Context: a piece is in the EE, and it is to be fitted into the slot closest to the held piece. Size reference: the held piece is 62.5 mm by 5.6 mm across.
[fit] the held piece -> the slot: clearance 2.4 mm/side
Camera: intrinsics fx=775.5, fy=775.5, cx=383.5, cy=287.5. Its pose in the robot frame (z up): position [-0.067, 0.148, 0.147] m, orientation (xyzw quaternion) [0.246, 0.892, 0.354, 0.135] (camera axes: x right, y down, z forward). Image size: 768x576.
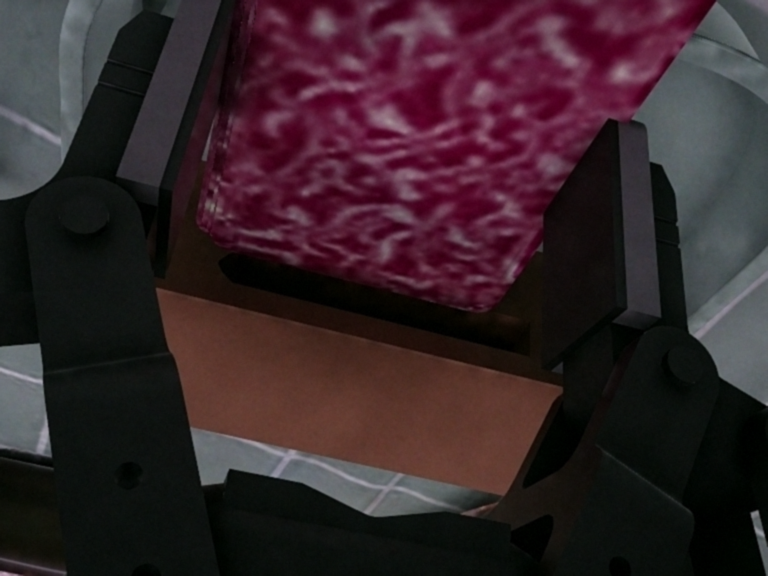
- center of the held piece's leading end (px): (349, 271)
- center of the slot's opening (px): (380, 300)
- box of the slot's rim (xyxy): [224, 248, 529, 354]
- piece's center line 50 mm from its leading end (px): (433, 73)
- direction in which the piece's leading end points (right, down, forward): [-0.29, 0.58, 0.76]
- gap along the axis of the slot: 5.2 mm
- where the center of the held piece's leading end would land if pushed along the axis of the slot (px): (343, 288)

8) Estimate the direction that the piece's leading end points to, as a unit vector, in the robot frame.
[0.76, 0.64, -0.11]

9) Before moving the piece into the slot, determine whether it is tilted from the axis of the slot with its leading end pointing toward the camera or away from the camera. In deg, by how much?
away, 6°

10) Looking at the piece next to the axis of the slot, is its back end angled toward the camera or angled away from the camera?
toward

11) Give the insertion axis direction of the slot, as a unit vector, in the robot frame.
[0.75, 0.66, 0.00]

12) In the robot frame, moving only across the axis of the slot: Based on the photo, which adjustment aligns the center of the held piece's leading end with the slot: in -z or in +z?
+z

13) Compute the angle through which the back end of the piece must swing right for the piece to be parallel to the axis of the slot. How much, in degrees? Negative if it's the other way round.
-2

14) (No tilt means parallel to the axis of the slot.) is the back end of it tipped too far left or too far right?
right

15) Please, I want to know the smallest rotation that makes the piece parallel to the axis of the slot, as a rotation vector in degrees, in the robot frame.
[4, -5, 1]

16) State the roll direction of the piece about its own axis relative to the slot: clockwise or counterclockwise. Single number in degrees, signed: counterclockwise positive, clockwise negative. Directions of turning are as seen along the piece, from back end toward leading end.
2

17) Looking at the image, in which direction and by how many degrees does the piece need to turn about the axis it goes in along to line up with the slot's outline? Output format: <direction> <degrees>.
clockwise 2
